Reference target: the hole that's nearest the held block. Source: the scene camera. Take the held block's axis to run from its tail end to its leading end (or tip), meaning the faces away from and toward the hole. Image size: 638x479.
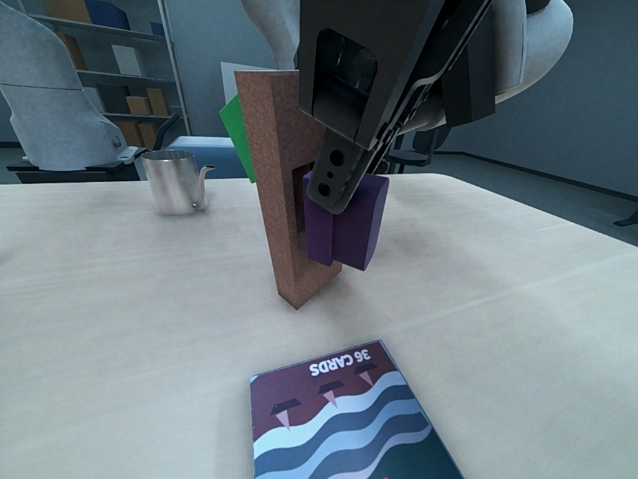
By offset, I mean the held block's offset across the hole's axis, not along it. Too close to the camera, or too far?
Too close.

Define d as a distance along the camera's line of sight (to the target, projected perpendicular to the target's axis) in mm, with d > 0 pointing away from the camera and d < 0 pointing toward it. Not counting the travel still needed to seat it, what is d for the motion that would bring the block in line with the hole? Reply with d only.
1.8

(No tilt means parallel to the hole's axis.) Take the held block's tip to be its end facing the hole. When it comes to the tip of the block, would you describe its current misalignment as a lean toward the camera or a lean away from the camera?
Toward

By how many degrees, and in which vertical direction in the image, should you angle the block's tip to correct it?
9° up

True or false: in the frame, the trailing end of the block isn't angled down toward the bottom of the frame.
True

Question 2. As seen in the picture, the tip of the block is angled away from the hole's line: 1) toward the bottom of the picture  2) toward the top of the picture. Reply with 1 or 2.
1

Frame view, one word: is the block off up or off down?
down

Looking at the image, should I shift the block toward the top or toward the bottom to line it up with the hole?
Shift it toward the top of the image.

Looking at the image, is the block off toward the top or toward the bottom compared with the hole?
It's off toward the bottom of the image.
